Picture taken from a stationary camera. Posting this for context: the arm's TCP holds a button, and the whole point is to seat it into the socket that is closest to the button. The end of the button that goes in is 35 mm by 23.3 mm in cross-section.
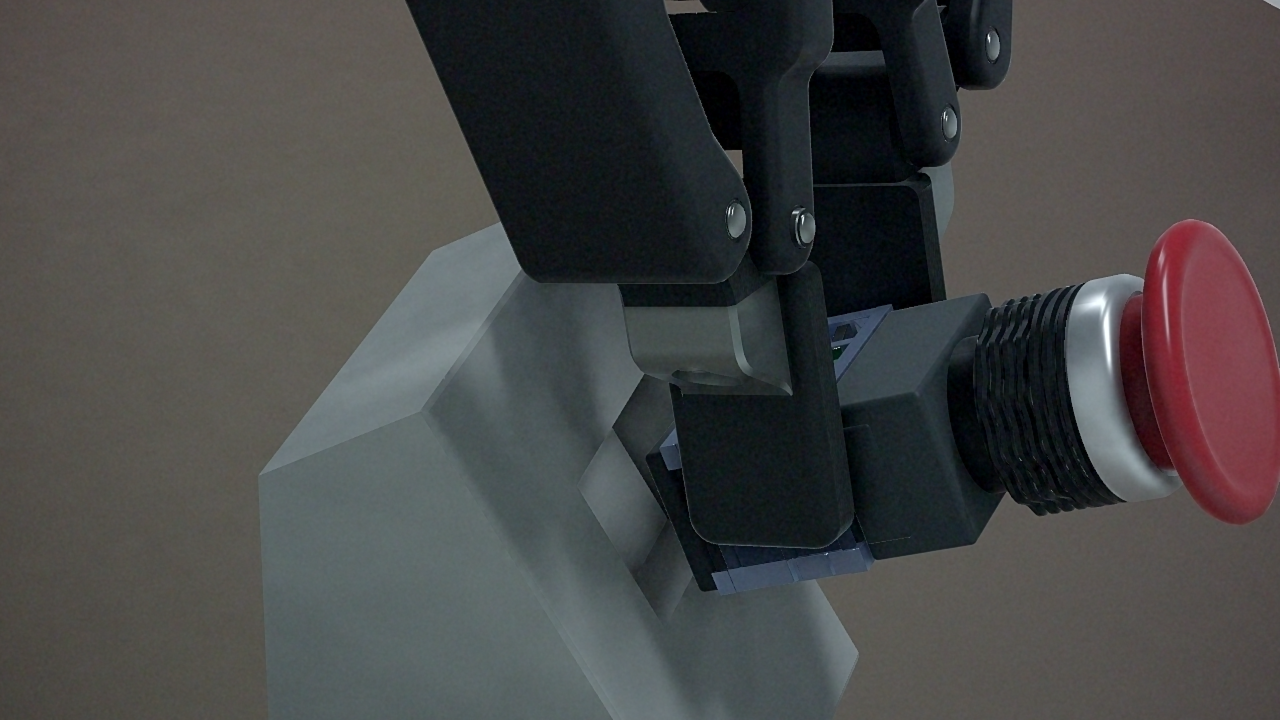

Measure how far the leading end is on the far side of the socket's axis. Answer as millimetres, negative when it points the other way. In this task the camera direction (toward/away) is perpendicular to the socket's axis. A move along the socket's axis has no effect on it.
0
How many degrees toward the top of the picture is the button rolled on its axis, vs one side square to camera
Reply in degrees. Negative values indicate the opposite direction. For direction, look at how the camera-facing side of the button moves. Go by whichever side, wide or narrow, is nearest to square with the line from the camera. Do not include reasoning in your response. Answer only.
-23
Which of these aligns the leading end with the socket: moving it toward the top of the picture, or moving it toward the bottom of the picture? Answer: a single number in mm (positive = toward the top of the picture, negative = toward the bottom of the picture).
0
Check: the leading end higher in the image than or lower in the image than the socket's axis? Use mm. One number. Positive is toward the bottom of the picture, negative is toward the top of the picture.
0
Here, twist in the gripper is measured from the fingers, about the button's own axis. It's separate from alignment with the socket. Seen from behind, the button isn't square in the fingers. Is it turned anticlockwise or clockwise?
anticlockwise
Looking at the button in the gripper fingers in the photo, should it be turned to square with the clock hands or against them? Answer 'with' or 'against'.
with
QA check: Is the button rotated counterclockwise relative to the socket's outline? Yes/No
No
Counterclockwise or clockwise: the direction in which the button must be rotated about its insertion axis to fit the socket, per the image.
counterclockwise
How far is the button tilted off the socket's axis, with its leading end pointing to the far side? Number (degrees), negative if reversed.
1
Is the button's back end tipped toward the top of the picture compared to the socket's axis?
no
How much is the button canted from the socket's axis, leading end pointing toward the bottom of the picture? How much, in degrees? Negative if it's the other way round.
-8
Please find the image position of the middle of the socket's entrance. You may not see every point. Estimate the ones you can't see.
[659, 490]
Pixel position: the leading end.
[716, 465]
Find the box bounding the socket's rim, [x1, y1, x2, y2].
[576, 358, 735, 628]
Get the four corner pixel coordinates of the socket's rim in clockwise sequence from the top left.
[653, 358], [735, 494], [664, 628], [576, 485]
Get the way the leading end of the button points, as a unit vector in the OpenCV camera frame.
[-0.85, 0.18, 0.49]
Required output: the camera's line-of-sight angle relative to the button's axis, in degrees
61
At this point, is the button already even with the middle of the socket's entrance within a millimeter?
no
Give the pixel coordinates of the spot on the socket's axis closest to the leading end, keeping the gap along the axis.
[717, 468]
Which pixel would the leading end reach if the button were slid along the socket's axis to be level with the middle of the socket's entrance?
[658, 487]
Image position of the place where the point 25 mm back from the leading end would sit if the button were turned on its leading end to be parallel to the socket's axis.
[869, 409]
